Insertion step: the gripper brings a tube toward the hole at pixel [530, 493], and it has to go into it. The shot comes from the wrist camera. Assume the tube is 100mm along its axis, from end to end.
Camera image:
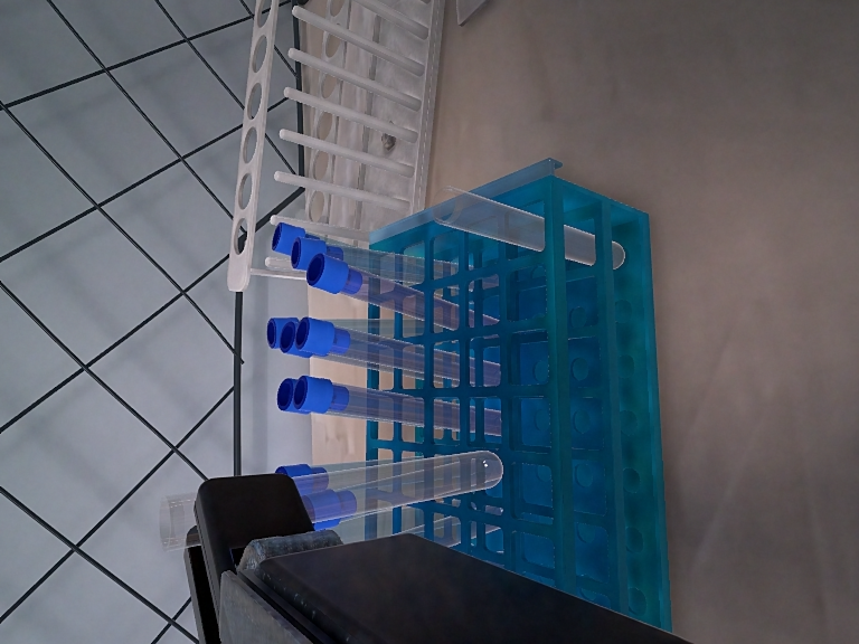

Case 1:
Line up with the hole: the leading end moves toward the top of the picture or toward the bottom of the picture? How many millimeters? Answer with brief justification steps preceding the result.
Leading end at (497, 467), hole at (530, 493)
Gap along the axis ≈ 12.9 mm
Pushed straight in, it lands at (524, 464)
Its miss has a component of 29.2 px toward the top of the picture
Scale that way ≈ 3.11 px/mm
Offset = 29.2 / 3.11 = 9.4 mm
Final answer: down, 9.4 mm
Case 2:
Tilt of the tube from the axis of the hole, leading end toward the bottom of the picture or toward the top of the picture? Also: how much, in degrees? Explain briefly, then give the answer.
Leading end at (497, 467)
50 mm back along its center line: (364, 489)
If it were straight, that would be at (368, 480)
The difference has a component of 8.1 px toward the bottom of the picture
At about 3.85 px/mm, that's 8.1 / 3.85 = 2.1 mm
Its rear end leans asin(2.1 / 50) = 2° that way, so its leading end points toward the top of the picture
Final answer: up, 2 deg
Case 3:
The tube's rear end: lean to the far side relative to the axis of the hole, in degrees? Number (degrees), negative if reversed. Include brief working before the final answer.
If it were straight, the tube would be seen about 44° from end-on
It's seen about 47° from end-on
Its rear end leans 47 - 44 = 3° to the far side, so its leading end points to the near side
Final answer: 3
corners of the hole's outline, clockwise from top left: (509, 461), (551, 466), (552, 527), (510, 518)
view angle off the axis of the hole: 42 deg
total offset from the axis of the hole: 9.4 mm
